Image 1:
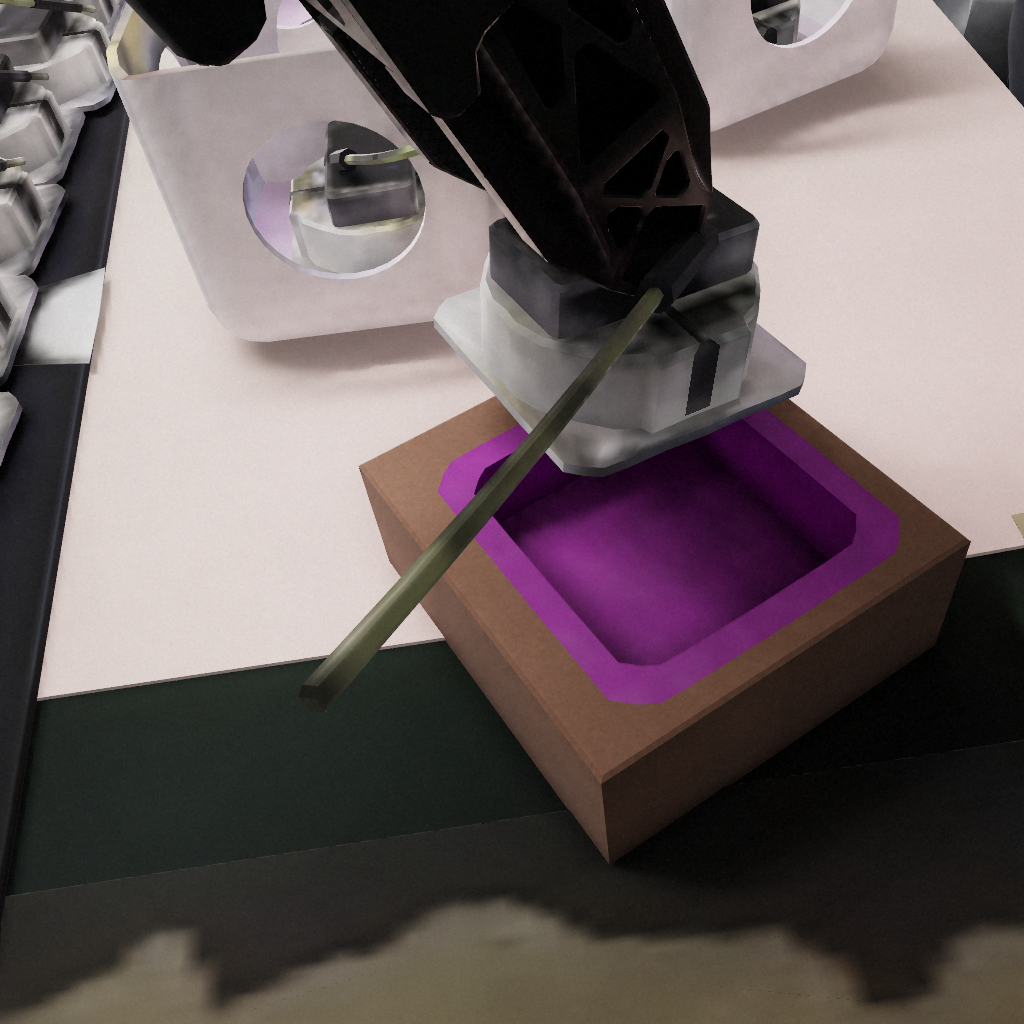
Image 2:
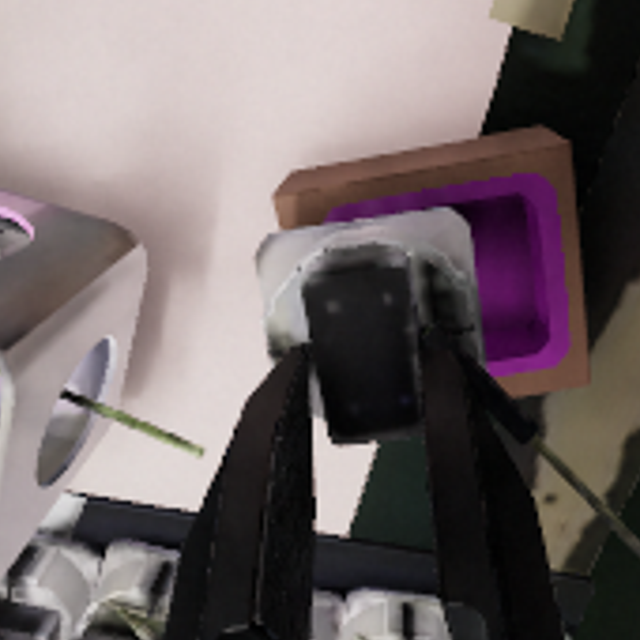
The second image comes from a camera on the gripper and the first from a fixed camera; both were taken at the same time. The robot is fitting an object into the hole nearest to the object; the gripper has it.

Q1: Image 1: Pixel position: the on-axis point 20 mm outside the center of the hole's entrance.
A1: (657, 421)
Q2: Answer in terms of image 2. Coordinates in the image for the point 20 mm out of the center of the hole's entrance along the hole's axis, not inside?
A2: (458, 325)
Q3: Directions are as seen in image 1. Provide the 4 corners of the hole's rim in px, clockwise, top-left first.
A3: (460, 479), (676, 364), (876, 530), (634, 683)
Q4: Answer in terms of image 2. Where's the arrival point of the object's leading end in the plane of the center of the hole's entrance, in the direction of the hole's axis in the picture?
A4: (376, 284)
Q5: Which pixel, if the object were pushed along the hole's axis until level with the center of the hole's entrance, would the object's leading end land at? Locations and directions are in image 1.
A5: (617, 426)
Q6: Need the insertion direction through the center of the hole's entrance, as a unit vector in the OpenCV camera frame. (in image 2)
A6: [-0.01, -0.31, 0.95]
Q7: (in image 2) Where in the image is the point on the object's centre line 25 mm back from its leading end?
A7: (368, 356)
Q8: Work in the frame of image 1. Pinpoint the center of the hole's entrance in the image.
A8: (658, 503)
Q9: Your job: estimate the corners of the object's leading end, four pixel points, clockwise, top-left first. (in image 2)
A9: (252, 233), (466, 202), (489, 388), (288, 415)
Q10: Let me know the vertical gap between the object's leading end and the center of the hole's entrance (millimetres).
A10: 17.3
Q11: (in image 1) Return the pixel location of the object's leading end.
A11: (613, 355)
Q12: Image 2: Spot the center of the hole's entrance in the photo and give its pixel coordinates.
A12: (450, 290)
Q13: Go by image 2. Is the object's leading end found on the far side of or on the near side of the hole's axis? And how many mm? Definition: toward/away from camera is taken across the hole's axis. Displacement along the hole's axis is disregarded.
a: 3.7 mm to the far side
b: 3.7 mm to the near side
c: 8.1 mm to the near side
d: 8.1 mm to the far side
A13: b
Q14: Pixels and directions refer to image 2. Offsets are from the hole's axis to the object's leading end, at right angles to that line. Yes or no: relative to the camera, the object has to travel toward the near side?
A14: No
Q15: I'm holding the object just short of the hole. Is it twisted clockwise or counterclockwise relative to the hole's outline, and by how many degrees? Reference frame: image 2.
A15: Clockwise, 2 degrees.
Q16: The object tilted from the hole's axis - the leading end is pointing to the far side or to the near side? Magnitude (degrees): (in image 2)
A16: 7 deg to the far side
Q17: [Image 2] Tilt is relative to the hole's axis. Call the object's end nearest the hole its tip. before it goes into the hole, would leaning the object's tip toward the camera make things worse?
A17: no
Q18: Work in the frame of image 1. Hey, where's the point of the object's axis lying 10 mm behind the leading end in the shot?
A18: (617, 307)
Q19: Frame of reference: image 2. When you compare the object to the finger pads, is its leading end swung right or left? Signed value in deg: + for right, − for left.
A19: -1
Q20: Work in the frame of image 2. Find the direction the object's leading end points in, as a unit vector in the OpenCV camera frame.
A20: [0.00, -0.20, 0.98]
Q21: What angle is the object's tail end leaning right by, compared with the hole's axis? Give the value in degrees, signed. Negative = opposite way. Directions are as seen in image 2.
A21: 0
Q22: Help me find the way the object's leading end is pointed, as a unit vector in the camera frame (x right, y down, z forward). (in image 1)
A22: [0.00, 0.69, 0.72]
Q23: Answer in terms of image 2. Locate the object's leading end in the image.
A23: (374, 313)
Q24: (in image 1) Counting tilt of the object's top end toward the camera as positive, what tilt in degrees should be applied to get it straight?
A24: 4°
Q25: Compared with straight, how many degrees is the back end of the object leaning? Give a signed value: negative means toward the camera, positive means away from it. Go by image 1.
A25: +4°
